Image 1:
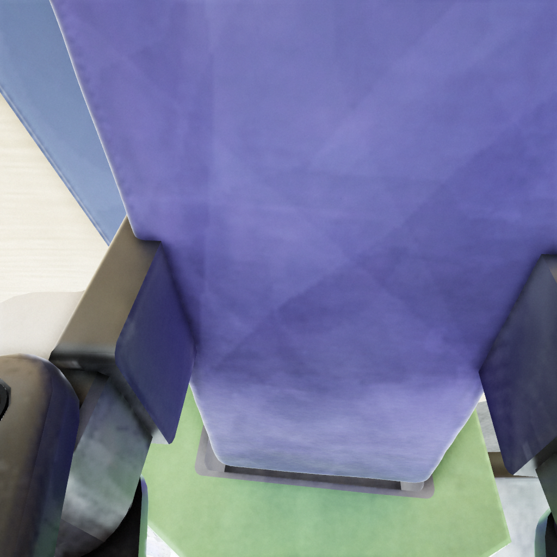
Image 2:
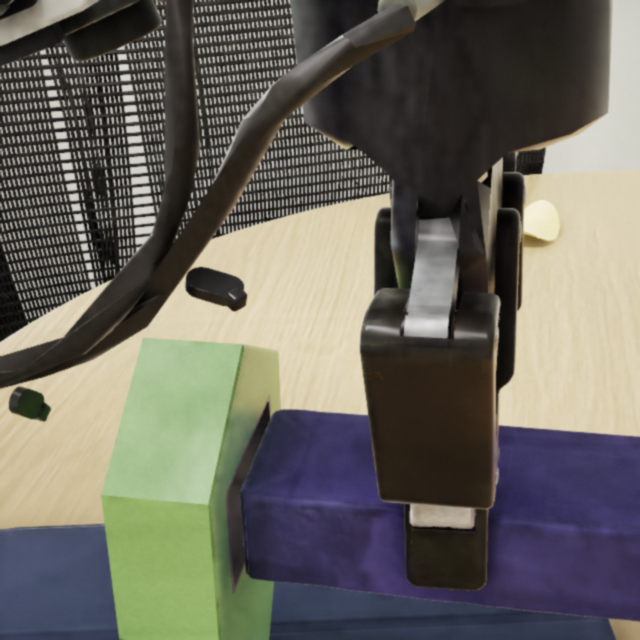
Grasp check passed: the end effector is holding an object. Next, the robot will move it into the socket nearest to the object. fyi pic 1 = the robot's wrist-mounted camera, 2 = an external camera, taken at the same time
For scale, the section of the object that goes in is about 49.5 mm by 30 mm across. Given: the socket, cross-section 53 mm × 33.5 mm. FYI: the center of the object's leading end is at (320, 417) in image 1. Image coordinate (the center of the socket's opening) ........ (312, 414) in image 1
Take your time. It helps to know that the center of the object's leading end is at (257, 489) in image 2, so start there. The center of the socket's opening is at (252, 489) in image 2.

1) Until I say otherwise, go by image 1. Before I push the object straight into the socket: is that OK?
No. Shift the object 2 mm left and 2 mm away from the camera. Then guide it straight in.

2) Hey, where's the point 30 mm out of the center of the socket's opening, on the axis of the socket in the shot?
(314, 347)

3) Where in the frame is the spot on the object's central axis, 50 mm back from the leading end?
(331, 279)

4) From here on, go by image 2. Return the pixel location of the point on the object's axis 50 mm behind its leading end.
(423, 504)

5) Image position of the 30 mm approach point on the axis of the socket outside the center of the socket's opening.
(350, 497)

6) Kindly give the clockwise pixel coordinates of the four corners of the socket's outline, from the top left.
(269, 397), (273, 485), (234, 589), (227, 494)

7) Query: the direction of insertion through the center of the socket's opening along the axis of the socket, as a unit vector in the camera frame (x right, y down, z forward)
[-0.98, -0.06, 0.17]

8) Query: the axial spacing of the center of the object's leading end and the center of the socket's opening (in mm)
2 mm

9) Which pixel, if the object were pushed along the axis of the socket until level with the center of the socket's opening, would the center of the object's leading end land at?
(250, 488)

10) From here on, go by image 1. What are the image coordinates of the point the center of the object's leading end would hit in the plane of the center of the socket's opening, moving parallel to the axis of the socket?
(320, 421)

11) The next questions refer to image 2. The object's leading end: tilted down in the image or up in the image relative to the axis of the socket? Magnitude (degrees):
0°
